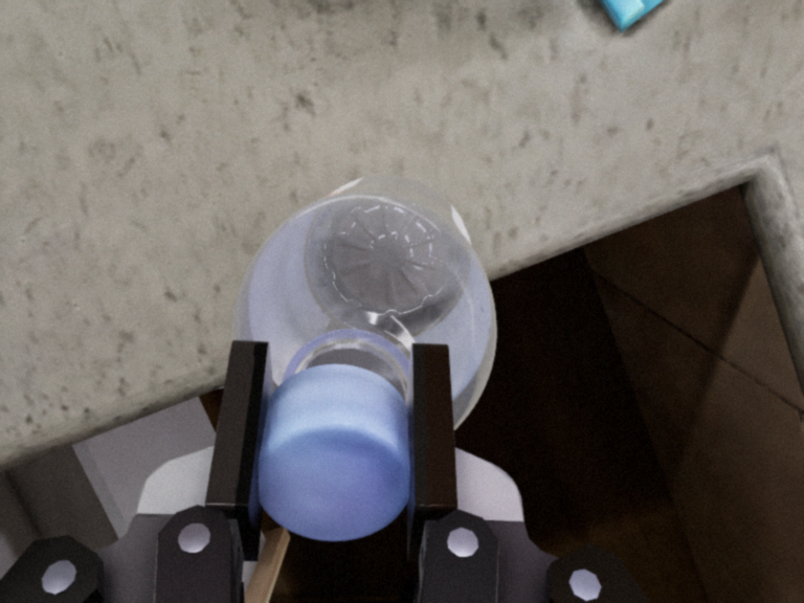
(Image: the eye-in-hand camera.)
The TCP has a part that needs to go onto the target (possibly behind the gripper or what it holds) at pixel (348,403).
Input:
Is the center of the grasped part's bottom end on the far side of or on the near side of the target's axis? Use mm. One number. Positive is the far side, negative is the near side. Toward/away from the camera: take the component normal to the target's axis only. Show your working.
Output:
Leading end at (337, 424), target at (348, 403)
Gap along the axis ≈ 6.0 mm
Pushed straight on, it lands at (340, 414)
Its miss has a component of 12.0 px to the far side
Scale that way ≈ 4.42 px/mm
Offset = 12.0 / 4.42 = 2.7 mm
So: 2.7

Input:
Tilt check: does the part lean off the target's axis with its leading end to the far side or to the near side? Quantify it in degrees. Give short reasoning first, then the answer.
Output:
If it were straight, the part would be seen about 21° from end-on
It's seen about 38° from end-on
Its rear end leans 38 - 21 = 17° to the far side, so its leading end points to the near side
So: Near side, 17 degrees

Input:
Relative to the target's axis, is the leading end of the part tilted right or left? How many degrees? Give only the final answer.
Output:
Left, 7 degrees
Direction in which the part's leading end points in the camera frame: [-0.03, -0.49, 0.87]
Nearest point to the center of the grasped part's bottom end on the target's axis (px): (345, 413)
